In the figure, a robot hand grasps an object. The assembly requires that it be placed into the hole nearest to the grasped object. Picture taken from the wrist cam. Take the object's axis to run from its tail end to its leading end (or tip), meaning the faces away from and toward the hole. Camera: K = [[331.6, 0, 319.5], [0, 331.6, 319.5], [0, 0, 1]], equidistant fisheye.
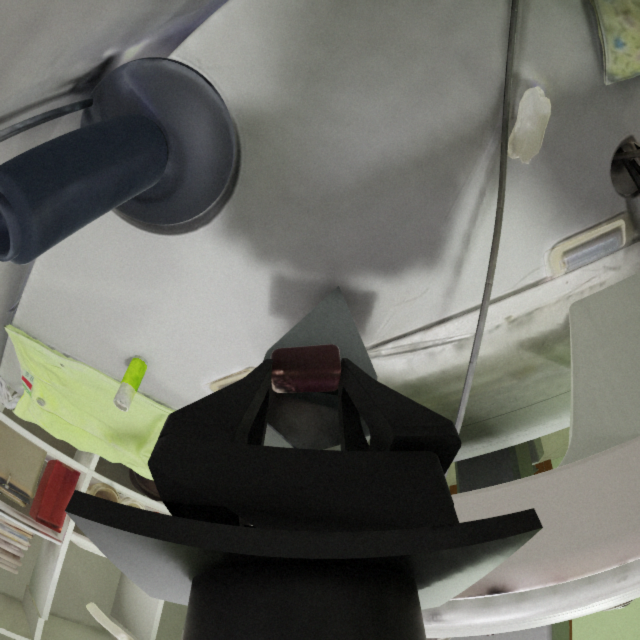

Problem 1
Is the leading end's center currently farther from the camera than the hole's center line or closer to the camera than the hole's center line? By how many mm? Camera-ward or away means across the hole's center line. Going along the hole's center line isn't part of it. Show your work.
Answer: Leading end at (305, 381), hole at (316, 390)
Gap along the axis ≈ 4.5 mm
Pushed straight in, it lands at (304, 385)
Its miss has a component of 1.7 px farther from the camera
Scale that way ≈ 1.64 px/mm
Offset = 1.7 / 1.64 = 1.0 mm
Answer: farther, 1.0 mm

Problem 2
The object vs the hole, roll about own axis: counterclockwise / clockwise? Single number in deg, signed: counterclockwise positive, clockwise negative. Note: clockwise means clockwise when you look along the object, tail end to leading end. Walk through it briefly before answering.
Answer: Across its leading end, its midline runs from (274, 382) to (336, 379)
Matched to the hole, that would run from (274, 376) to (336, 385)
So it's rolled about 13° counterclockwise
Answer: 13

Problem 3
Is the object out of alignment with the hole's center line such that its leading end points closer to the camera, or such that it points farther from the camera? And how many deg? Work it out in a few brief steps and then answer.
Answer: Leading end at (305, 381)
20 mm back along its center line: (302, 360)
If it were straight, that would be at (310, 356)
The difference has a component of 5.7 px closer to the camera
At about 1.75 px/mm, that's 5.7 / 1.75 = 3.3 mm
Its tail end leans asin(3.3 / 20) = 9° that way, so its leading end points farther from the camera
Answer: farther, 9°

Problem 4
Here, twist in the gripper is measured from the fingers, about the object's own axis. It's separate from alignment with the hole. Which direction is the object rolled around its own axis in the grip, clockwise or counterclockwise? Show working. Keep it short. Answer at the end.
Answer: Across its leading end, its midline runs from (274, 382) to (336, 379)
Square in the fingers, that would run from (274, 380) to (336, 381)
So it's rolled about 4° counterclockwise
Answer: counterclockwise

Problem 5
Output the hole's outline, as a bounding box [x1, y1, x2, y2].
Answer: [279, 370, 351, 411]

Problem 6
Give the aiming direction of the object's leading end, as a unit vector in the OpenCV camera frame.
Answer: [0.03, 0.60, 0.80]

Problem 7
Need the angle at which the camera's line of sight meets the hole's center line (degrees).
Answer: 34°

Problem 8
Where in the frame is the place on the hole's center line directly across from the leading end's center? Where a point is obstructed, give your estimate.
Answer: (317, 385)
